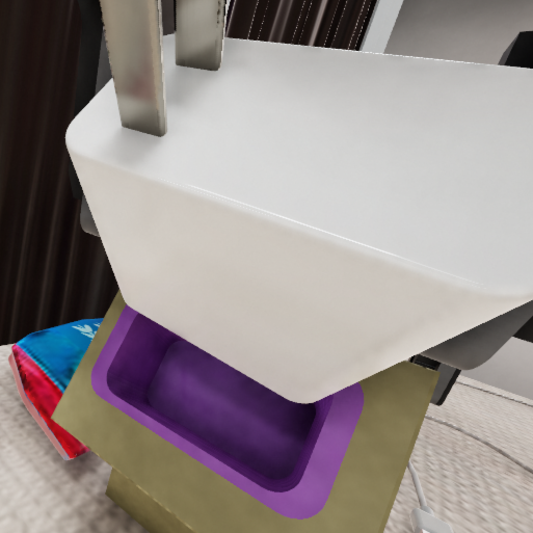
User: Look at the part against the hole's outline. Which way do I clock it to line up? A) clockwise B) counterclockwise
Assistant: B

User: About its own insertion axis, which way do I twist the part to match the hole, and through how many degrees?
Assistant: Counterclockwise, through 5 degrees.

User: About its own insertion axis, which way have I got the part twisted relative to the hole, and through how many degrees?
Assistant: Clockwise, through 5 degrees.

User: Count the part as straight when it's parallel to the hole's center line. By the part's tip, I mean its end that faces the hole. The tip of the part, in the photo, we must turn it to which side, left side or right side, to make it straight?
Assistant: right

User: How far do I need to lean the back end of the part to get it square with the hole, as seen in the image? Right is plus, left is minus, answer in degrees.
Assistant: -12°

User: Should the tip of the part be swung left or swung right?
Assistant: It should be swung right.

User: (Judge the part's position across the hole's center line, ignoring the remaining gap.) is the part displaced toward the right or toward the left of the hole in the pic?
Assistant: toward the right

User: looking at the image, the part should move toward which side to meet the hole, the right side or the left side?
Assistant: the left side

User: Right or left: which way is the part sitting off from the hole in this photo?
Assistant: right

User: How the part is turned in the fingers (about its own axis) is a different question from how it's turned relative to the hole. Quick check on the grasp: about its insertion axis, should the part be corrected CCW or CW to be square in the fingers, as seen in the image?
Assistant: CCW

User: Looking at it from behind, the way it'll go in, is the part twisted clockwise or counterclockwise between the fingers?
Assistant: clockwise

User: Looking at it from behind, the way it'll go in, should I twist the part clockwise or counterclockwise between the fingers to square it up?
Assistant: counterclockwise

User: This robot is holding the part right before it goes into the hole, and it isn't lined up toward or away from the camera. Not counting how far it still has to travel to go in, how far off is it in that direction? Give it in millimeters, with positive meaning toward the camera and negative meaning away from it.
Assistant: -12 mm

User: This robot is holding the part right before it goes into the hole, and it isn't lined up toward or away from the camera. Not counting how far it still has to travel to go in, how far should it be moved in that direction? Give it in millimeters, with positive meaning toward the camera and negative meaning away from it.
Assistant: +12 mm

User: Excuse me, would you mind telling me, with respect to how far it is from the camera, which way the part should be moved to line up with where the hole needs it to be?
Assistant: Nearer the camera
